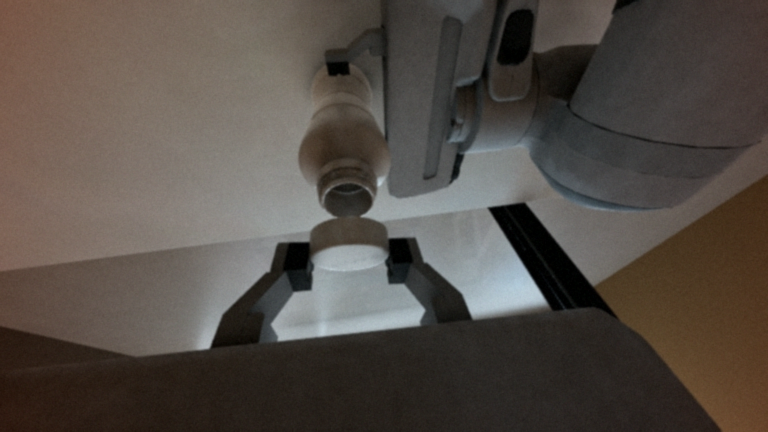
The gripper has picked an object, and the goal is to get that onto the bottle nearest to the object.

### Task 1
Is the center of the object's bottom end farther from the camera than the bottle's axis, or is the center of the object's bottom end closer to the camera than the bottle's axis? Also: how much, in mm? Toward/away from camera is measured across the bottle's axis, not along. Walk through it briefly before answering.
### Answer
Leading end at x=349, y=234, bottle at x=348, y=202
Gap along the axis ≈ 30.5 mm
Pushed straight on, it lands at x=347, y=194
Its miss has a component of 7.8 px closer to the camera
Scale that way ≈ 1.2 px/mm
Offset = 7.8 / 1.2 = 6.5 mm
Answer: closer, 6.5 mm

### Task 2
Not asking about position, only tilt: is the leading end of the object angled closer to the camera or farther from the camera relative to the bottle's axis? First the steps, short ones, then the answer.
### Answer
If it were straight, the object would be seen about 52° from end-on
It's seen about 64° from end-on
Its back end leans 64 - 52 = 12° farther from the camera, so its leading end points closer to the camera
Answer: closer

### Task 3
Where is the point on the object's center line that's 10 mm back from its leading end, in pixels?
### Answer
x=350, y=253

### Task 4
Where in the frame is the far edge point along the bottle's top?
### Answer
x=349, y=220

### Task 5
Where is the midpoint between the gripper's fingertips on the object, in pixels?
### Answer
x=350, y=245

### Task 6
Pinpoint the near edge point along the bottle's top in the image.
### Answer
x=347, y=181

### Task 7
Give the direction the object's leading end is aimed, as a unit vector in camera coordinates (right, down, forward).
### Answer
[-0.10, -0.86, 0.50]

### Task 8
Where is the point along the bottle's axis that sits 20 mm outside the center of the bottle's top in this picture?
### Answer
x=350, y=227

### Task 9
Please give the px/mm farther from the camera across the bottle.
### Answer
1.2

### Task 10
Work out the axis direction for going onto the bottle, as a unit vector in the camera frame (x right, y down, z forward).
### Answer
[-0.15, -0.74, 0.66]

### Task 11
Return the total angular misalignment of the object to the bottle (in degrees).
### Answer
12 degrees
